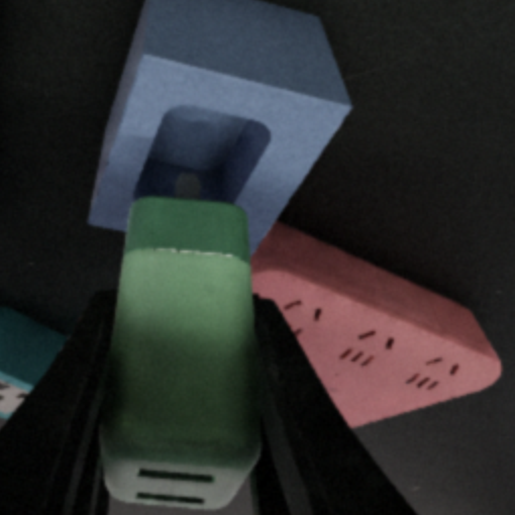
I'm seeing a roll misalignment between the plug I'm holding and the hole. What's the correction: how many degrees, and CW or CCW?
13° CW

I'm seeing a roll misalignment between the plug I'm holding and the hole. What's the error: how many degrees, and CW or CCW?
13° CCW

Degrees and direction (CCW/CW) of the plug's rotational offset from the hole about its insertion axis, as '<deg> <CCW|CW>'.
13 CCW

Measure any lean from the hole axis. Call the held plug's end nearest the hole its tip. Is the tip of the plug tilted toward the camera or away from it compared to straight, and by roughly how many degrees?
Toward the camera, 4°

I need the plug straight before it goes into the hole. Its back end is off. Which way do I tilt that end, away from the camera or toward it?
Toward the camera.

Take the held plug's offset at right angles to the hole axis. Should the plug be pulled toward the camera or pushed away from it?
pushed

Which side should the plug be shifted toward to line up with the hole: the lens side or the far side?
the far side

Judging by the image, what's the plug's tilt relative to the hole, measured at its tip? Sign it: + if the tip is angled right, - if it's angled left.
2°

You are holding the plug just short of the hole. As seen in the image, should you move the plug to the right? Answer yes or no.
Yes

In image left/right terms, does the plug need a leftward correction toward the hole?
No
